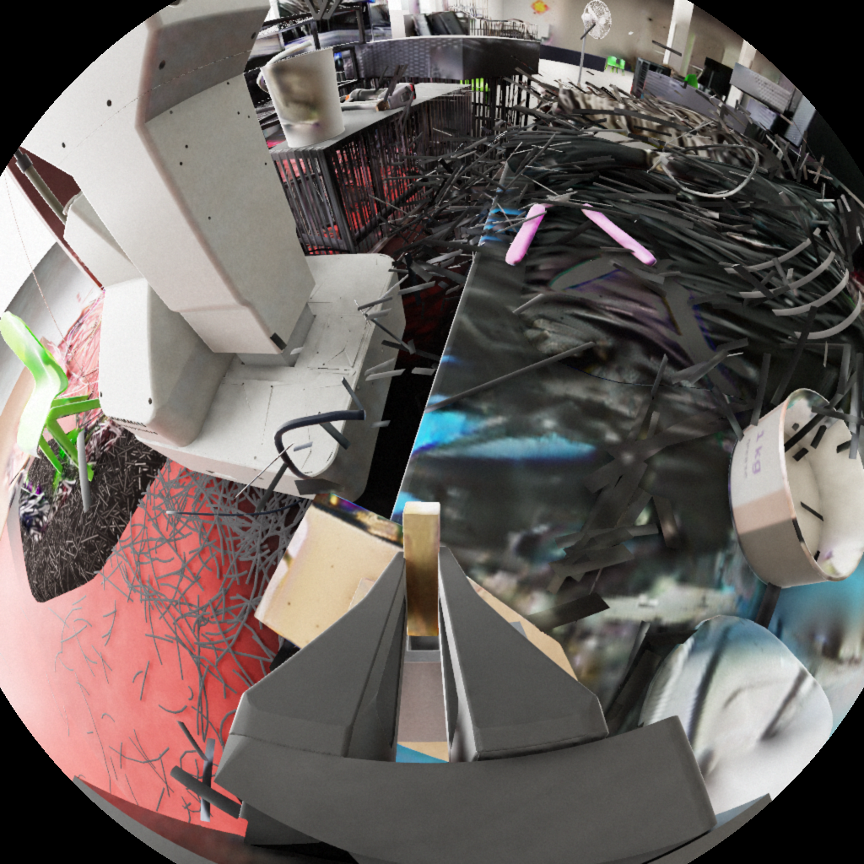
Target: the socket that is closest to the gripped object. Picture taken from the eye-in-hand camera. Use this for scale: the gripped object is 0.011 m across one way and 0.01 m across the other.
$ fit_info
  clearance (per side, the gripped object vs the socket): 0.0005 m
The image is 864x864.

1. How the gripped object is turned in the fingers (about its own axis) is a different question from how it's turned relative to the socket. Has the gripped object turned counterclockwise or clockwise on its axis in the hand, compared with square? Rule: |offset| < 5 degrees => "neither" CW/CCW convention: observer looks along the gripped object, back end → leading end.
neither

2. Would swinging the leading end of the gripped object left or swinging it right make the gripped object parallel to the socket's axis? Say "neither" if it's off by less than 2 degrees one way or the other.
neither

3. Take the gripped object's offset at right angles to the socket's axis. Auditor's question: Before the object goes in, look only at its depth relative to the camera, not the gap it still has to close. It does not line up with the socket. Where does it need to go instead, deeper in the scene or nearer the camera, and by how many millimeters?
Deeper in the scene, 1.6 mm

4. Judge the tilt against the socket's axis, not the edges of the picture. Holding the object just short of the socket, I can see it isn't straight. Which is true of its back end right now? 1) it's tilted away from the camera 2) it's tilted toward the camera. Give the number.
2

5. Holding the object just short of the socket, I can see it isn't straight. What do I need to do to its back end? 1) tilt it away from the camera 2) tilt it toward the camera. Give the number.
1

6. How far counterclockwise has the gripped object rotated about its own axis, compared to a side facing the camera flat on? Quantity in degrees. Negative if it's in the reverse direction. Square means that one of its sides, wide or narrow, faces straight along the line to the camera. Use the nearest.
-3
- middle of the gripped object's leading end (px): x=423, y=627
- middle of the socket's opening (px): x=424, y=641
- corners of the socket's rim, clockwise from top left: x=409, y=633, x=439, y=633, x=440, y=650, x=407, y=650
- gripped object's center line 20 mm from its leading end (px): x=422, y=583
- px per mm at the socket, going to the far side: 1.5
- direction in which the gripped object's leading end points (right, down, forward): [0.00, 0.99, 0.14]
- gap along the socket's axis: 7.9 mm
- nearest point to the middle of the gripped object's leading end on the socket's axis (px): x=424, y=625
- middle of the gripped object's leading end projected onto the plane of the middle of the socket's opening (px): x=424, y=644
